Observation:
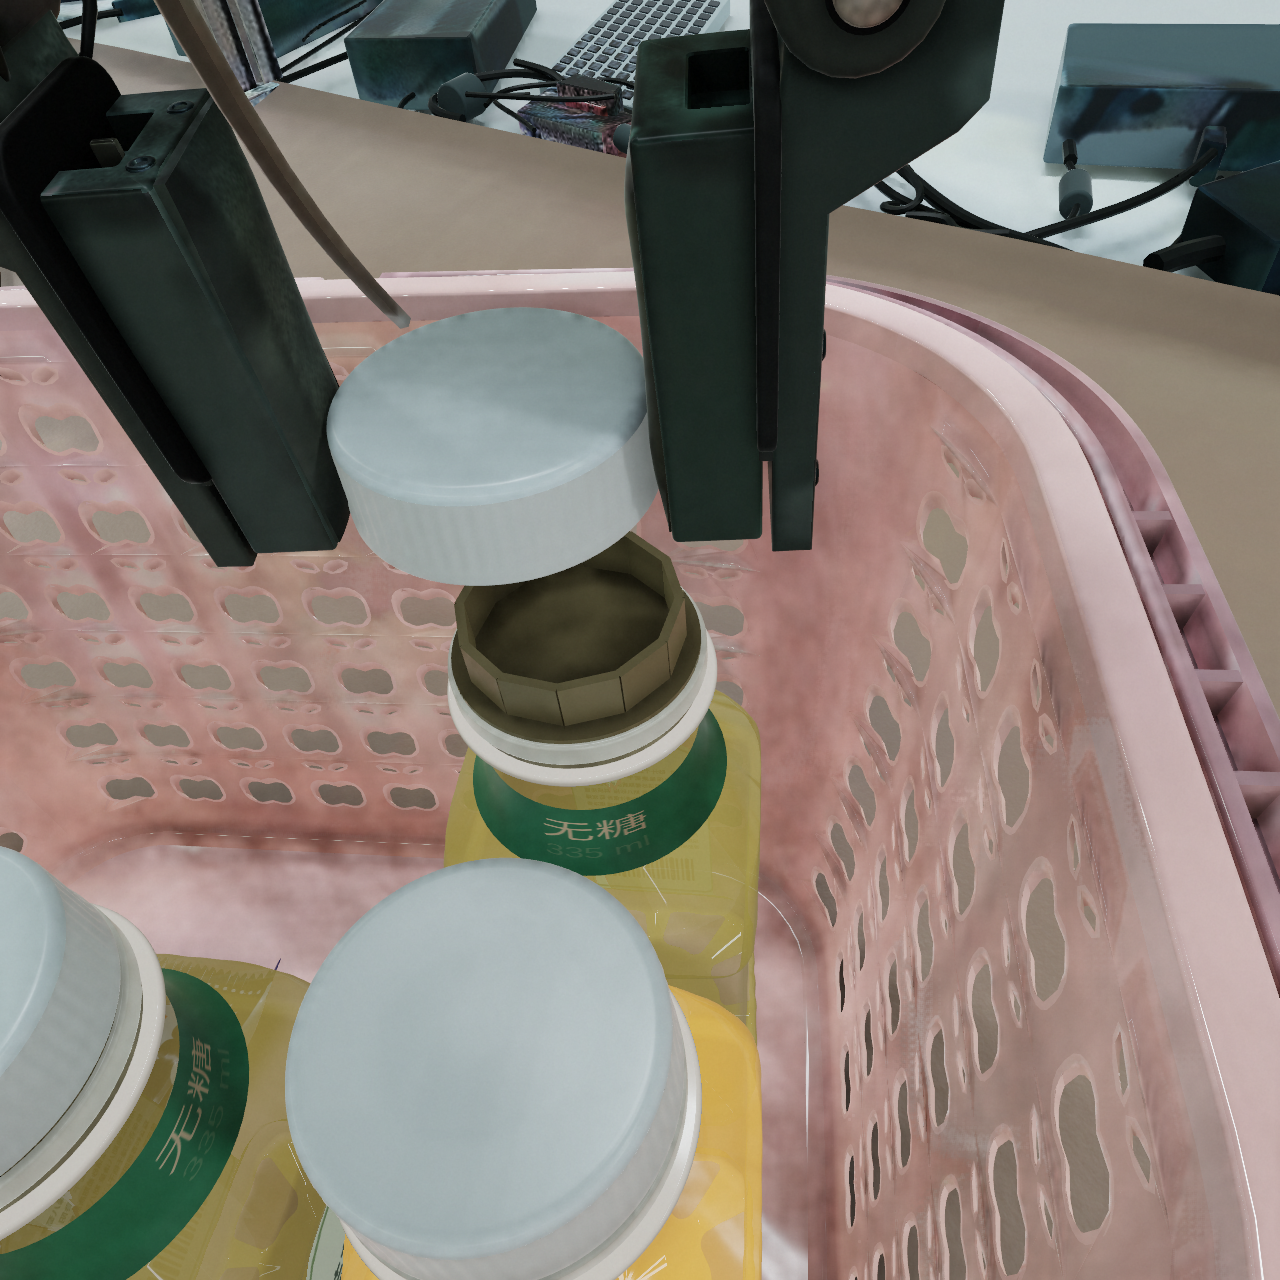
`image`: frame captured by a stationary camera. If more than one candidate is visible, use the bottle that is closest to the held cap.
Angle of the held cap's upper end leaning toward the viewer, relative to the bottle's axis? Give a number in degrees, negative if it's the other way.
1

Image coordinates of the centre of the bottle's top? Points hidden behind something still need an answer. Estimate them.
(568, 599)

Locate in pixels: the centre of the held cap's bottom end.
(507, 476)

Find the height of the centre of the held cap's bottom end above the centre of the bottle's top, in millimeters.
23.3 mm

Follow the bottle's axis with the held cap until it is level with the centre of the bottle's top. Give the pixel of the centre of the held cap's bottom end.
(537, 606)

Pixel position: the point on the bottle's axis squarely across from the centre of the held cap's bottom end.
(542, 468)

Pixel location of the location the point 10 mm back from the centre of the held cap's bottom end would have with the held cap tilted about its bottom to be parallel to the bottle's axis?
(492, 408)
